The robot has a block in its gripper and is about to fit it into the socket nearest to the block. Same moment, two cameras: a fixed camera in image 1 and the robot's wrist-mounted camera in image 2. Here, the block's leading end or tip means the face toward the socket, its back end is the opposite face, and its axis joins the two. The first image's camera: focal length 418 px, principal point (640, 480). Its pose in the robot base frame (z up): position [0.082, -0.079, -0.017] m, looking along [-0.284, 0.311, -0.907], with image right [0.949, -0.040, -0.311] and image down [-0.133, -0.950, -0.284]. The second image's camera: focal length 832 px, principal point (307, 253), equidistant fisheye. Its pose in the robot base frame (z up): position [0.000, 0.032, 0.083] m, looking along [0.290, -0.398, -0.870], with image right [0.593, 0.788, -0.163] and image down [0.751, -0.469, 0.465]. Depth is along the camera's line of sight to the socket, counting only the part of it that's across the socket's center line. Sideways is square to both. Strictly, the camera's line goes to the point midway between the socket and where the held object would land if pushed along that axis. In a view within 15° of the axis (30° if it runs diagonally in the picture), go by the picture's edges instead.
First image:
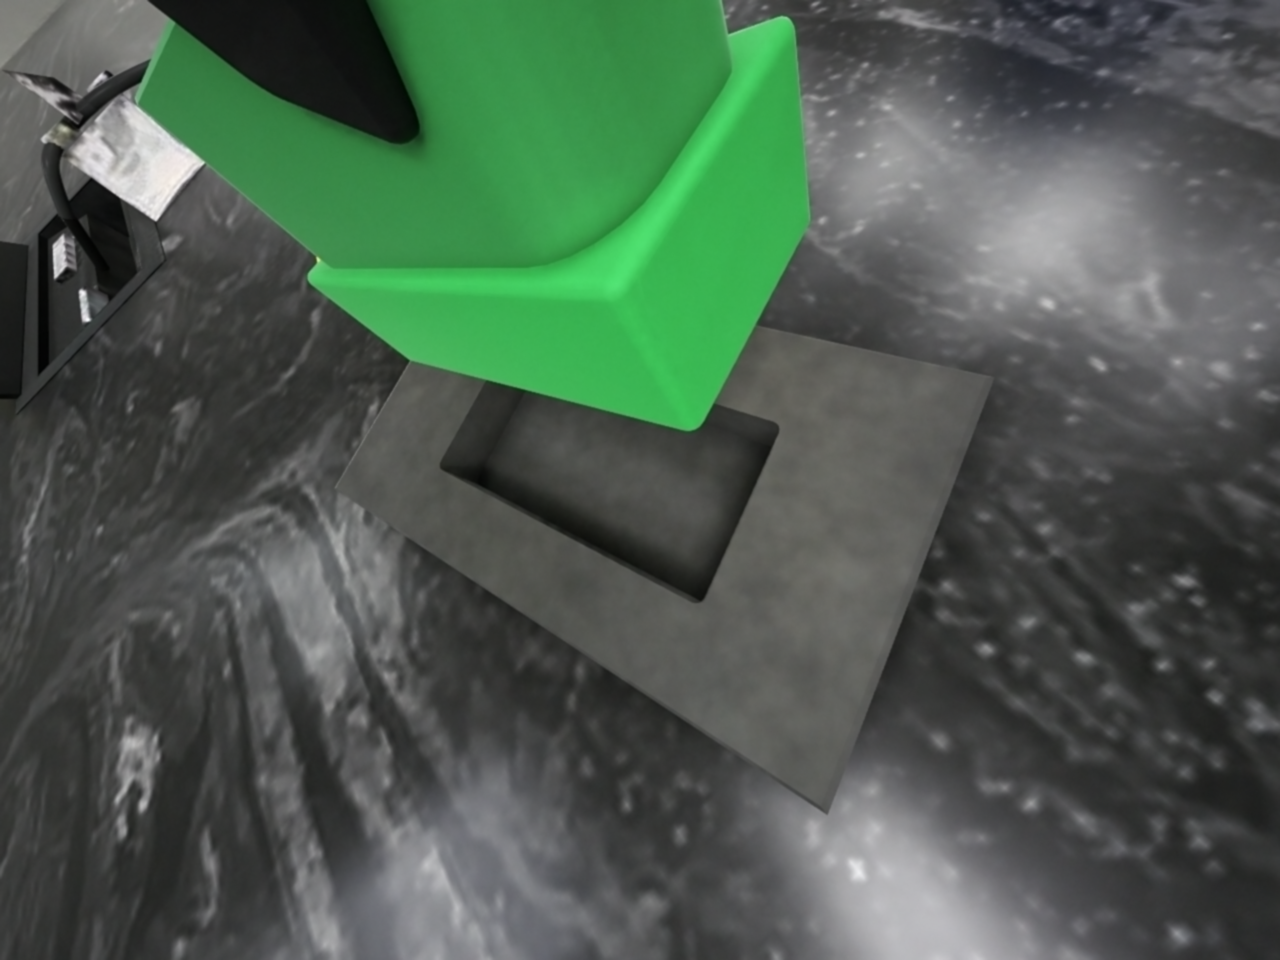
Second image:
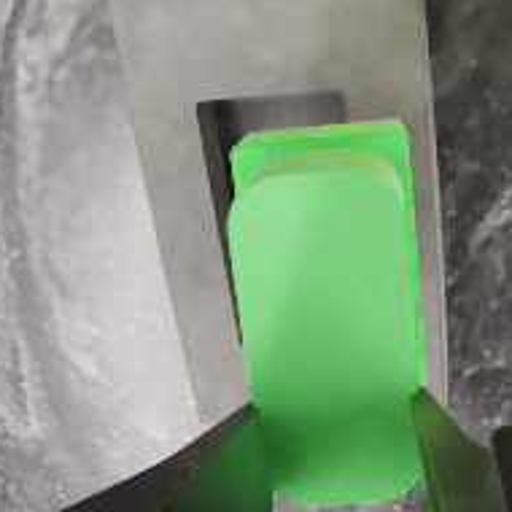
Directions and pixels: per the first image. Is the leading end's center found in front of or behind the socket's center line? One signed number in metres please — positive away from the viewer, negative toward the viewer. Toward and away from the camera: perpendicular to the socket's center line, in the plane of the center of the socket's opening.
+0.0062
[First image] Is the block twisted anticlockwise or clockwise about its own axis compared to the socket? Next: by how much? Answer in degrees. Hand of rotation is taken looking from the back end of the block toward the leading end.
anticlockwise, 0.4 degrees
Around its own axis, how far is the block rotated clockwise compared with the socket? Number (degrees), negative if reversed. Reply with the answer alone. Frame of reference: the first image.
-0.4
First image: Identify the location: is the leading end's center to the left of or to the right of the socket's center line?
right
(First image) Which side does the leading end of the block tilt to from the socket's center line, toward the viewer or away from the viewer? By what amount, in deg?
toward, 12.5 degrees
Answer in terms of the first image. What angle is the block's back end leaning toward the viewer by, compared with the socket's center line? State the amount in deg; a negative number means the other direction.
-12.5
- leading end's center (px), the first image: (565, 304)
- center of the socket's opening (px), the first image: (587, 448)
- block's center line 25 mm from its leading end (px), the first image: (432, 118)
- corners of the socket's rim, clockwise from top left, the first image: (508, 340), (782, 424), (700, 607), (437, 467)
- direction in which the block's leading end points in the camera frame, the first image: [0.41, 0.44, 0.80]
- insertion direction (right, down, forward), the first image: [0.31, 0.28, 0.91]
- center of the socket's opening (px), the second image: (287, 230)
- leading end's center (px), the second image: (339, 278)
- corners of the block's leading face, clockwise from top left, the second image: (244, 133), (402, 118), (424, 409), (281, 419)
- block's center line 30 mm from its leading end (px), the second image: (332, 332)
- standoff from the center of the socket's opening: 0.0239 m
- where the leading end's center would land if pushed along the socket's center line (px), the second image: (352, 227)
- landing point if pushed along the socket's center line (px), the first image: (620, 382)
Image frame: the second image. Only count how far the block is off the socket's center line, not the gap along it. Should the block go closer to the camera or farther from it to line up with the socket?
Farther
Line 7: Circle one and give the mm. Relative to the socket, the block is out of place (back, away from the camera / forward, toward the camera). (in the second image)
Forward, toward the camera, 6.3 mm
